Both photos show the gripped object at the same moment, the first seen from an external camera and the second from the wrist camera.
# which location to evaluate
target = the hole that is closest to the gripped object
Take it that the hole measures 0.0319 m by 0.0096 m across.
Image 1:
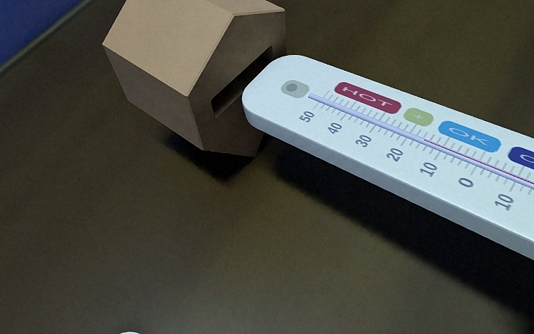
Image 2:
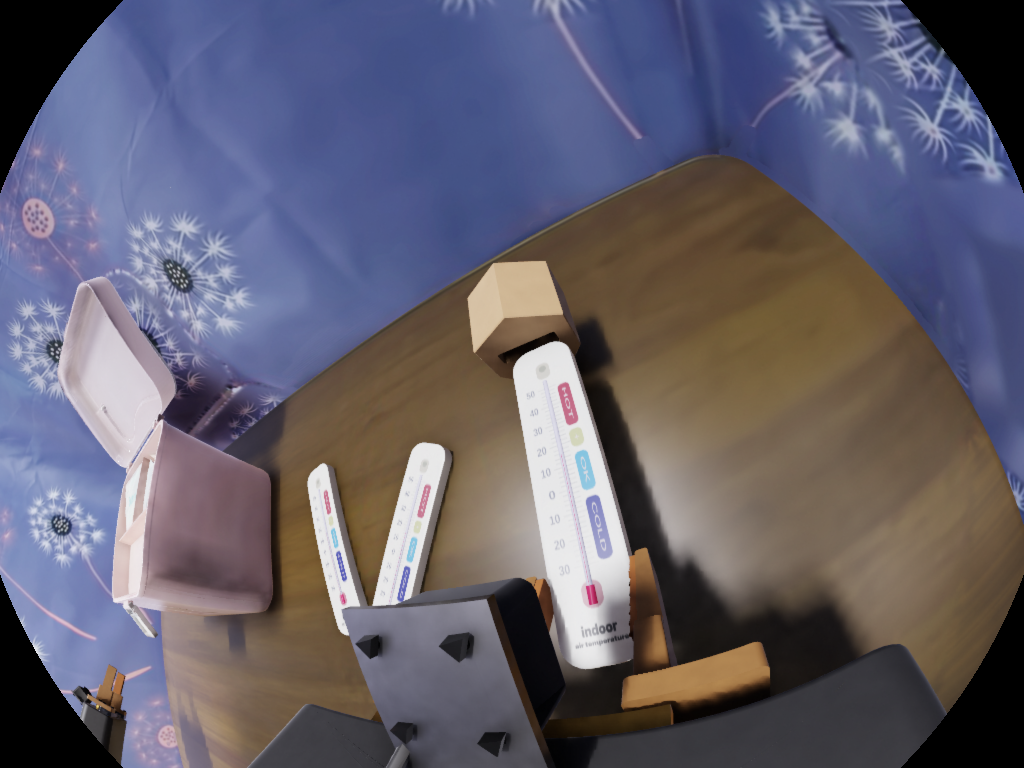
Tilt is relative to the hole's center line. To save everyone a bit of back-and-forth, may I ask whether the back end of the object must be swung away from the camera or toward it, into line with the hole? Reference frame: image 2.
Away
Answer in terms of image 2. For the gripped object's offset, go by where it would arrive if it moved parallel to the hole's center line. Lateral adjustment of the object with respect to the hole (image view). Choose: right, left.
Left
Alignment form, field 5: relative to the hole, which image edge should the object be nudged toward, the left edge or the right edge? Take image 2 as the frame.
Left edge
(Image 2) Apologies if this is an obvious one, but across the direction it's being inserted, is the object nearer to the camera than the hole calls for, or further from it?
further
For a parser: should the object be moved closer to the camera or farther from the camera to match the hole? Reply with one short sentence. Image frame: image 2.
It should be moved closer to the camera.
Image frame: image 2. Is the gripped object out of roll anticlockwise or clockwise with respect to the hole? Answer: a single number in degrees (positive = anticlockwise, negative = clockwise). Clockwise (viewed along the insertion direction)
0
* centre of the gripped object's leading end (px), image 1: (259, 82)
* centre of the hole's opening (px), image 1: (243, 81)
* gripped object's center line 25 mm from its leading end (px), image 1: (318, 107)
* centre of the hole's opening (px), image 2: (528, 348)
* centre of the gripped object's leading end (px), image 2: (540, 352)
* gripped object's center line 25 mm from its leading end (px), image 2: (549, 390)
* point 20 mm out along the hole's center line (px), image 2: (536, 381)
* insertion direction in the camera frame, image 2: [-0.15, -0.83, 0.53]
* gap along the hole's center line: 3 mm
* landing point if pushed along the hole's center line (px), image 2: (539, 347)
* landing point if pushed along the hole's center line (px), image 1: (253, 79)
